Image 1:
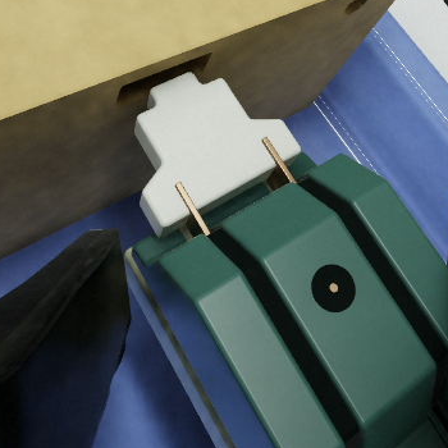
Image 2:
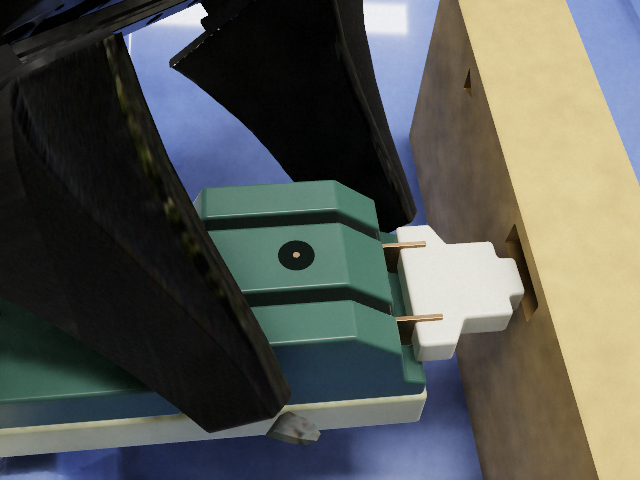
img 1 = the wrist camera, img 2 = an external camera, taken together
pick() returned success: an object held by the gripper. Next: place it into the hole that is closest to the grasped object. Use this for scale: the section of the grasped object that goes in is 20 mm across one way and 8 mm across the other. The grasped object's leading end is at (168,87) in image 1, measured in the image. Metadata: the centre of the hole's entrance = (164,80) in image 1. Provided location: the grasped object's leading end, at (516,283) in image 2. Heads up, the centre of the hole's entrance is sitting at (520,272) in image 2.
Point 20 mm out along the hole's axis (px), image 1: (216,161)
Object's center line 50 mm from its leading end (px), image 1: (301,303)
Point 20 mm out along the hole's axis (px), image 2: (434,279)
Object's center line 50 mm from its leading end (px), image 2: (299,299)
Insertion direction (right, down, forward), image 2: [0.99, -0.08, 0.09]
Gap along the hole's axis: 0.6 mm
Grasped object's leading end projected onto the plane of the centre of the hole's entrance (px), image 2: (518,283)
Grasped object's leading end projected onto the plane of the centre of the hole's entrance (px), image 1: (166,85)
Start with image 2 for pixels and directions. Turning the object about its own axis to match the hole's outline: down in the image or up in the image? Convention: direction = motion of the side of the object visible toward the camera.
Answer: Down
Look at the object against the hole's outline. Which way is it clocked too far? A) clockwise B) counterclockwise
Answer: B
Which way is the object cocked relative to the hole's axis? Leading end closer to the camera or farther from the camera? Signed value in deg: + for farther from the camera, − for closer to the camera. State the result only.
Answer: -0.3
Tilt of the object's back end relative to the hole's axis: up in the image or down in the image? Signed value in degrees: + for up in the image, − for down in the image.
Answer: 0.9
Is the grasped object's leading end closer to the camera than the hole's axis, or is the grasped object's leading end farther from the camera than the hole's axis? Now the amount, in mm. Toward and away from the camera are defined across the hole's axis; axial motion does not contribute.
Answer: Farther, 2.1 mm
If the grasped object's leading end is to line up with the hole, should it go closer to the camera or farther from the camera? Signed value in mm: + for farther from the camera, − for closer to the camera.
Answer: -2.1
